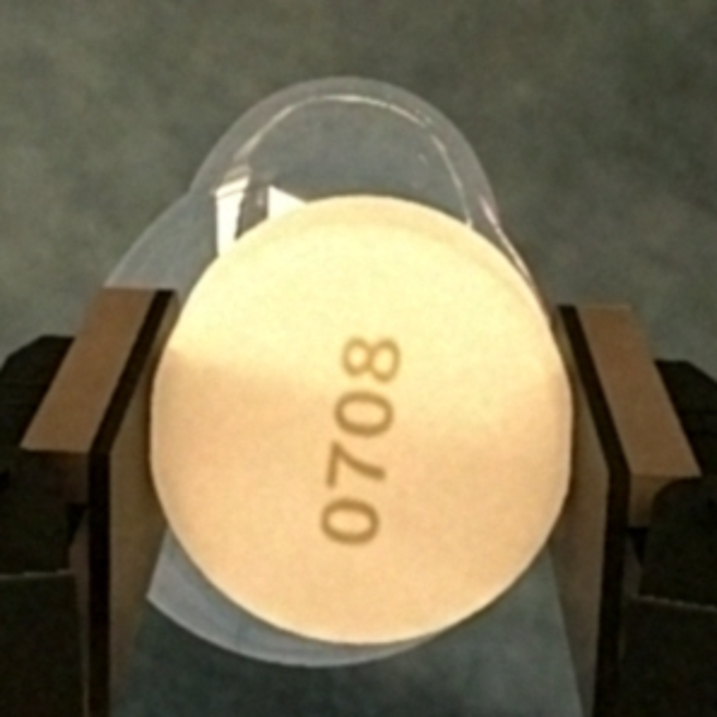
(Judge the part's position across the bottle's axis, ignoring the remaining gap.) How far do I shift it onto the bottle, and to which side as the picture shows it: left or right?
4.4 mm to the left
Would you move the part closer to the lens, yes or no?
No
